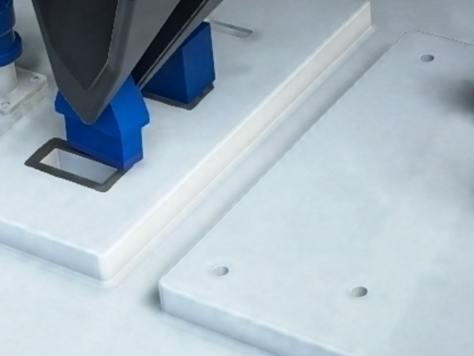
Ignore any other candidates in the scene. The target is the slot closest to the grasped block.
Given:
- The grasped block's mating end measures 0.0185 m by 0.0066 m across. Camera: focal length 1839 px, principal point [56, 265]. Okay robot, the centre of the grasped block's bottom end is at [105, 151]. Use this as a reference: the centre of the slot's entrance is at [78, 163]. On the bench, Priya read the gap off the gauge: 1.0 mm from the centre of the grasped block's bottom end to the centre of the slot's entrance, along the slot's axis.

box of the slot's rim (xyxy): [35, 144, 121, 184]
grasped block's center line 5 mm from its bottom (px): [103, 133]
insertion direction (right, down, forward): [0.14, 0.77, 0.63]
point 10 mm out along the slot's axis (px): [72, 129]
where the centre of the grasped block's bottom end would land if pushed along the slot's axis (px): [105, 154]
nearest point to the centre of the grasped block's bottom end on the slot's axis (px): [77, 160]
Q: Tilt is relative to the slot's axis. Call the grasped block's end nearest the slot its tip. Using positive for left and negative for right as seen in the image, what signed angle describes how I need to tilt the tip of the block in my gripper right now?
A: -3°
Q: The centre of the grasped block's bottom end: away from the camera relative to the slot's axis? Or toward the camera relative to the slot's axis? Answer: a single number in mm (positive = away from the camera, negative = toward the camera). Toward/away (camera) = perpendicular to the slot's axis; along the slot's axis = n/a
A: 1.9
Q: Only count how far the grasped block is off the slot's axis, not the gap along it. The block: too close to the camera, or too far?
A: Too far
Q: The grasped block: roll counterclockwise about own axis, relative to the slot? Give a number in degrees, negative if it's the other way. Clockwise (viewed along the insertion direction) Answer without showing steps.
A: -7
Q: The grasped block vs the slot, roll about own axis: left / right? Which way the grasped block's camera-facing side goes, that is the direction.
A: left
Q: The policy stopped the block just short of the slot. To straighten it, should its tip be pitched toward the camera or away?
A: Its tip should be pitched away from the camera.
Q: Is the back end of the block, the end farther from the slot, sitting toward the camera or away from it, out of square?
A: Away from it
